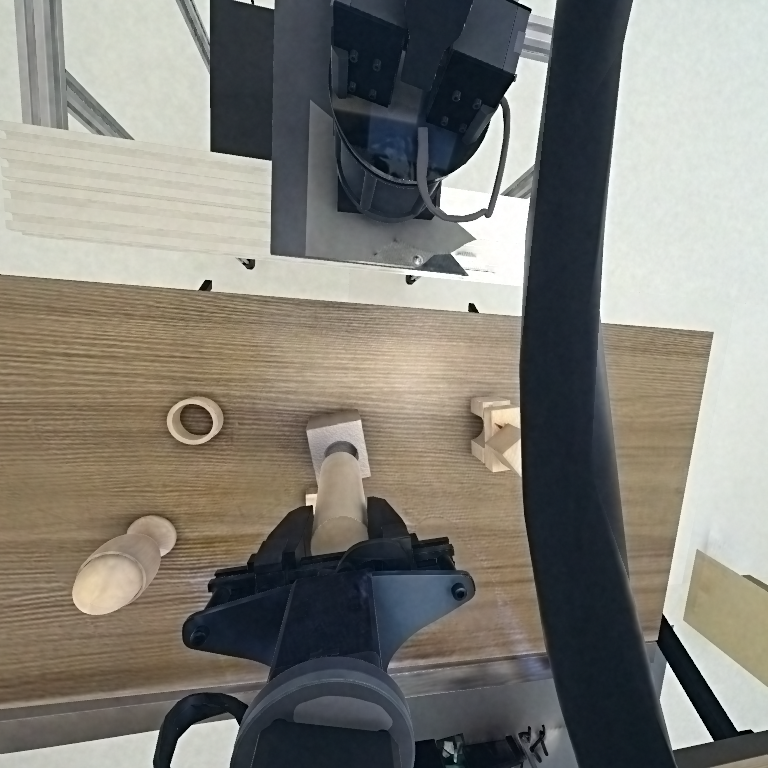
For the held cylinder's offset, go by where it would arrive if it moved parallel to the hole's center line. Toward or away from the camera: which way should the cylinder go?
Away from the camera
